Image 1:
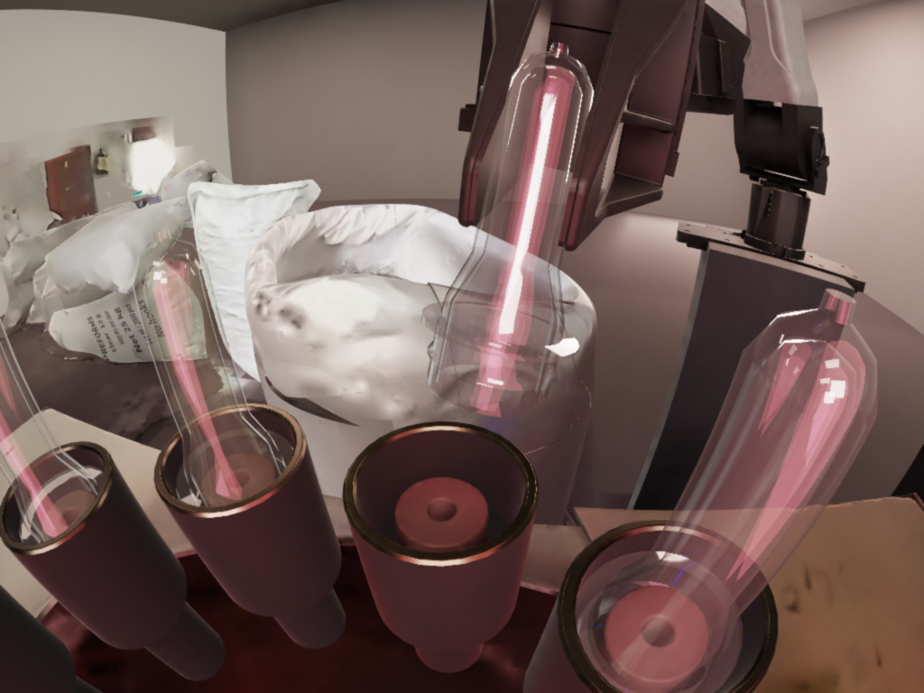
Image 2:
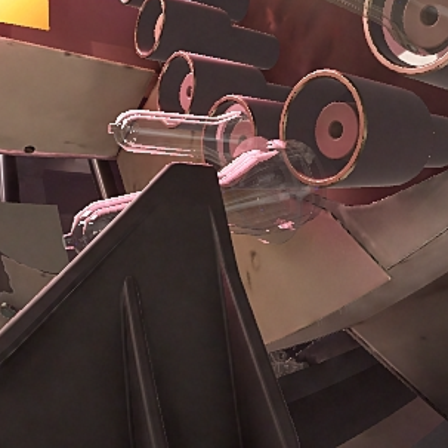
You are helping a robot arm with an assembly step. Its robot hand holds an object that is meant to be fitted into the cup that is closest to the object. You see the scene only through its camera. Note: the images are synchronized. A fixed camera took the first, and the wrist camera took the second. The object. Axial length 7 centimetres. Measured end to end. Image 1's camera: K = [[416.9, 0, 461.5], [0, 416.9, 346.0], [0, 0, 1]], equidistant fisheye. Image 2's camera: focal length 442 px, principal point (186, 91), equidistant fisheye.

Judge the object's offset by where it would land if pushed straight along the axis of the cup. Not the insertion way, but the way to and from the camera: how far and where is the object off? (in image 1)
14.7 mm too far from the camera

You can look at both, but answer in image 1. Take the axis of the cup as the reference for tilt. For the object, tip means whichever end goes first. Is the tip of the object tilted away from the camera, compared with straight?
No

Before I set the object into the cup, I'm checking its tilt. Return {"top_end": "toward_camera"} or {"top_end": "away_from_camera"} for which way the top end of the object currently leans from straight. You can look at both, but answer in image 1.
{"top_end": "away_from_camera"}

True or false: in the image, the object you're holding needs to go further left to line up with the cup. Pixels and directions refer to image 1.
True

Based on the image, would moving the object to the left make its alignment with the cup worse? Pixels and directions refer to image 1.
No

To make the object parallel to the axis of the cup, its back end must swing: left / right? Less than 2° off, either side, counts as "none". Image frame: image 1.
left

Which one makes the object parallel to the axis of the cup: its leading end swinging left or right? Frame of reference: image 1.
right
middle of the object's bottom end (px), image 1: (487, 386)
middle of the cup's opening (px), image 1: (440, 480)
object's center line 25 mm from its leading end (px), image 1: (514, 268)
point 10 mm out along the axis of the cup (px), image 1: (438, 442)
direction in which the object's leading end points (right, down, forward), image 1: [-0.19, 0.92, 0.33]
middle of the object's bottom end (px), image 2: (296, 181)
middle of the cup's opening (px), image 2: (318, 128)
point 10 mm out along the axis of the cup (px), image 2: (296, 125)
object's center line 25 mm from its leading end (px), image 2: (228, 201)
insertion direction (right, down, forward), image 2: [0.86, 0.13, 0.49]
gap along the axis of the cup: 12.7 mm
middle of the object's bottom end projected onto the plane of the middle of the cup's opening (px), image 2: (324, 181)
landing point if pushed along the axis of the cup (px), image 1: (485, 433)
